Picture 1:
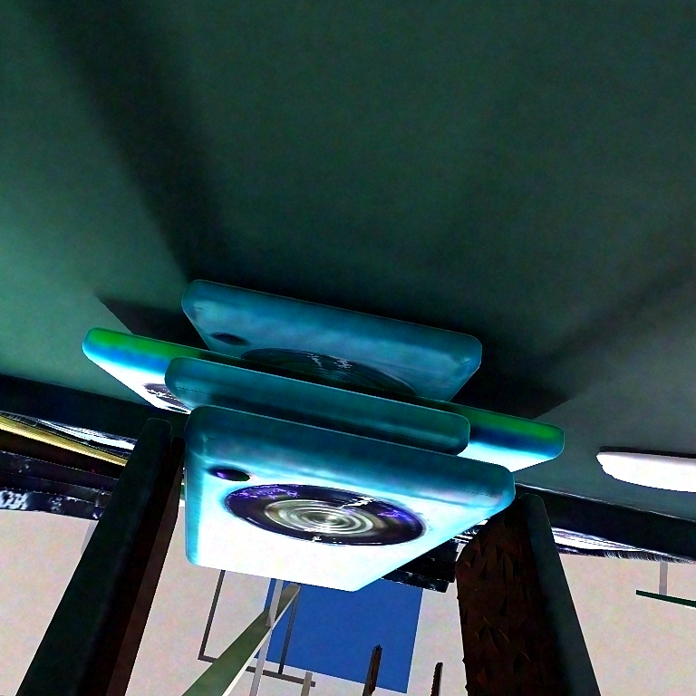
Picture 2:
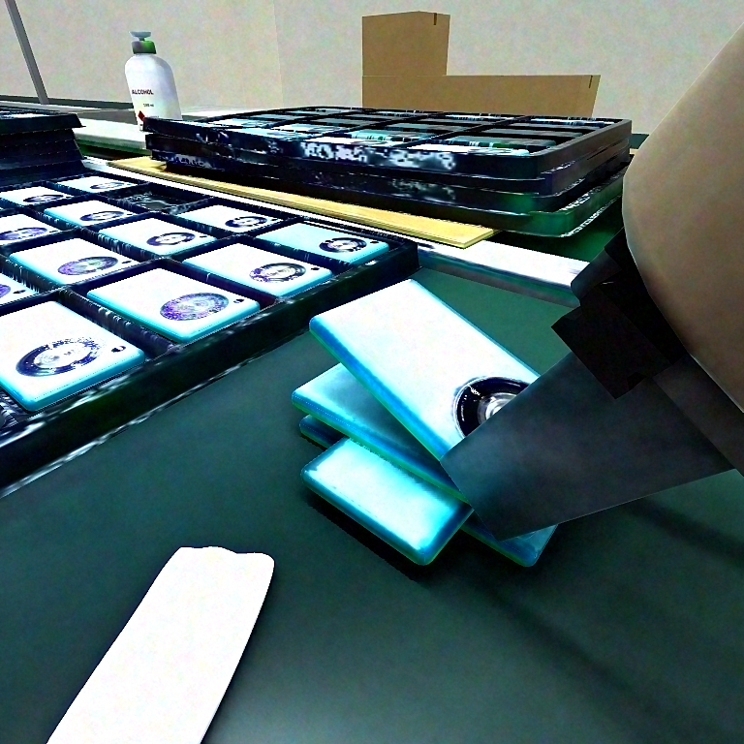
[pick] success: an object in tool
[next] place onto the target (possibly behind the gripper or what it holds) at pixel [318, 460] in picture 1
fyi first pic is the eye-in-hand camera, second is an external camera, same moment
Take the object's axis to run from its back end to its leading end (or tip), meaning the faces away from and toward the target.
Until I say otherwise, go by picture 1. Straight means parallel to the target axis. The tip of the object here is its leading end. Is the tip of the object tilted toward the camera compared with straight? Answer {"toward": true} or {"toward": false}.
{"toward": false}

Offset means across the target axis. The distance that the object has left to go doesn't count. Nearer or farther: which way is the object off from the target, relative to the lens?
Nearer

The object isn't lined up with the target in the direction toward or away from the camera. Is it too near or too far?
Too near

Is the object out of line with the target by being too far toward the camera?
Yes

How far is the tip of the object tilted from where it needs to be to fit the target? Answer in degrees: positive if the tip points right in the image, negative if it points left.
-4°

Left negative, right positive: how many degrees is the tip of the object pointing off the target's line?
-4°
